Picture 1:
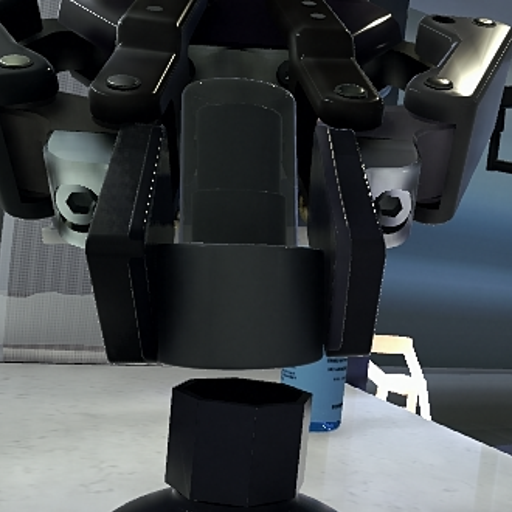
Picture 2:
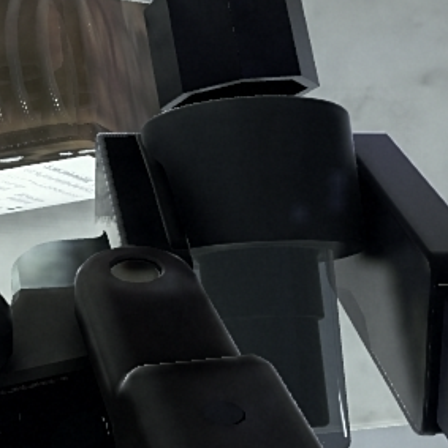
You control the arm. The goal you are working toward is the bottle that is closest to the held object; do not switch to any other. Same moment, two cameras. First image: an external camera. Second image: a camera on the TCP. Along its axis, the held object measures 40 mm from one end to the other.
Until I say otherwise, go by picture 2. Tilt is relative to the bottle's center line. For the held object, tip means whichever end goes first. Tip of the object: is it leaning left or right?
Right.

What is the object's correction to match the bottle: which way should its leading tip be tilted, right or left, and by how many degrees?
Left, 4.6 degrees

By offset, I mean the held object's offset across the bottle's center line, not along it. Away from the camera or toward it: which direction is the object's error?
Toward the camera.

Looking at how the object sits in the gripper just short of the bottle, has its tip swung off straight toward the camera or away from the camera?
Its tip has swung 2.4° away from the camera.
